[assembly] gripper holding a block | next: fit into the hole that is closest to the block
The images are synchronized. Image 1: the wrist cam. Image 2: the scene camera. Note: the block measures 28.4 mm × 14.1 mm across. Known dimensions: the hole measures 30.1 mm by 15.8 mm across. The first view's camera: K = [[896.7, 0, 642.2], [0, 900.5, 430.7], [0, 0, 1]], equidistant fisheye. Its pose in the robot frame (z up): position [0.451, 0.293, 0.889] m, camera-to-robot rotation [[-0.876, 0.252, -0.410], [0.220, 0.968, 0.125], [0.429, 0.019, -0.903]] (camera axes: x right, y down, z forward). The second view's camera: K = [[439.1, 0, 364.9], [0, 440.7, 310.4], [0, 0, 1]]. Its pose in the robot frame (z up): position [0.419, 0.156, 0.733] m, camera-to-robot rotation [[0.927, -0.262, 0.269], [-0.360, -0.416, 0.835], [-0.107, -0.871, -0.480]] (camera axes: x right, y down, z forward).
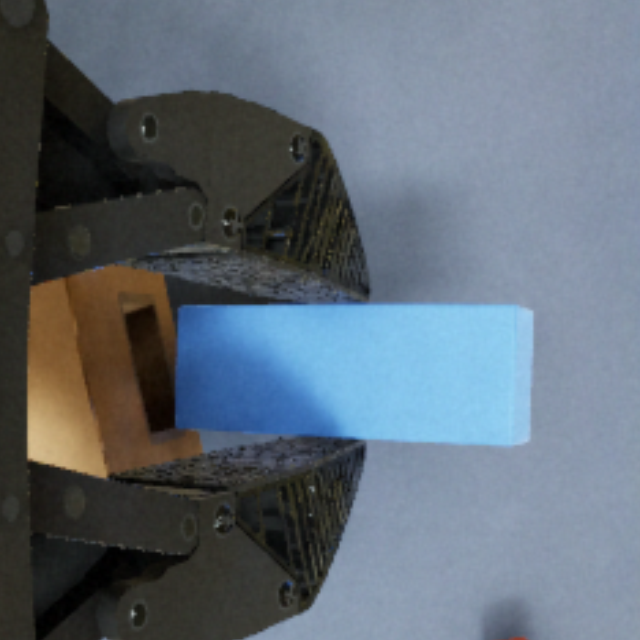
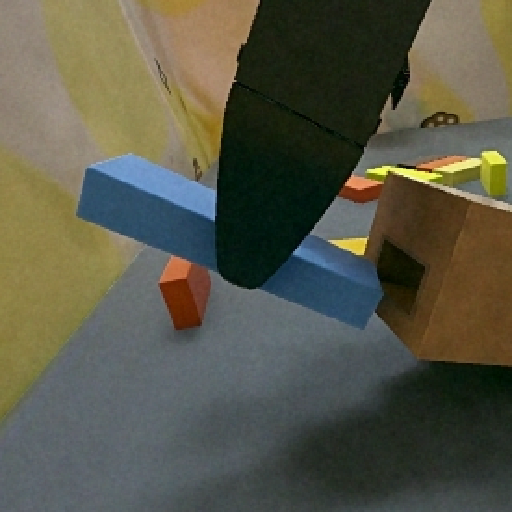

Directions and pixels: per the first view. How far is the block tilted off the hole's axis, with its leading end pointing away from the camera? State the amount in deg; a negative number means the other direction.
12

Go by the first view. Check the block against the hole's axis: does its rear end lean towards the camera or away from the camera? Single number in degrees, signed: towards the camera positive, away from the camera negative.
12

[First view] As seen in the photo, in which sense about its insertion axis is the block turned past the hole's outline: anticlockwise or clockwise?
clockwise

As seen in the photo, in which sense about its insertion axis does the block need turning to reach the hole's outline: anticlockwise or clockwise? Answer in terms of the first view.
anticlockwise

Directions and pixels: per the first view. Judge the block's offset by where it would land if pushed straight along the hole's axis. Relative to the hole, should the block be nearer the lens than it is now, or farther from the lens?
Nearer

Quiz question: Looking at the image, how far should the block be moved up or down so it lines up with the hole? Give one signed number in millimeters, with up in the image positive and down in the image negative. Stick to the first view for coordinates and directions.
+3.0 mm

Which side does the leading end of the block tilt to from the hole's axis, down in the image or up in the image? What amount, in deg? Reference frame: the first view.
up, 13 degrees

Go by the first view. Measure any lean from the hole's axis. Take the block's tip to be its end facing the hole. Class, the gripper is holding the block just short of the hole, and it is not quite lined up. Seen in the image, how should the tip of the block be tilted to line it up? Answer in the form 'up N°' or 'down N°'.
down 13°
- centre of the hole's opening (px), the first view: (151, 366)
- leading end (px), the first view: (192, 368)
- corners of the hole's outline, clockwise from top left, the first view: (121, 303), (153, 304), (181, 426), (151, 434)
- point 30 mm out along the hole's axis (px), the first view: (263, 333)
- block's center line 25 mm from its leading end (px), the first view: (278, 369)
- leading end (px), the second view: (369, 294)
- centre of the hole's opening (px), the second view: (396, 274)
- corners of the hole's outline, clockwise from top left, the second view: (384, 238), (425, 267), (409, 315), (372, 280)
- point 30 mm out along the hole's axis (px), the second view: (309, 260)
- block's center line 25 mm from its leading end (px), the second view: (299, 264)
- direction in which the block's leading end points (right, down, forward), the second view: [0.89, 0.36, 0.27]
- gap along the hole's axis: 6.3 mm
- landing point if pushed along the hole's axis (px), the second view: (385, 296)
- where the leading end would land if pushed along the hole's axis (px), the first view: (170, 374)

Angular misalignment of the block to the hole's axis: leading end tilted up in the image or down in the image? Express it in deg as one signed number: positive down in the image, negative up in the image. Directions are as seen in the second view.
14

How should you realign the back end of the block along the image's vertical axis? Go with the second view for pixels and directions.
Tilt it down
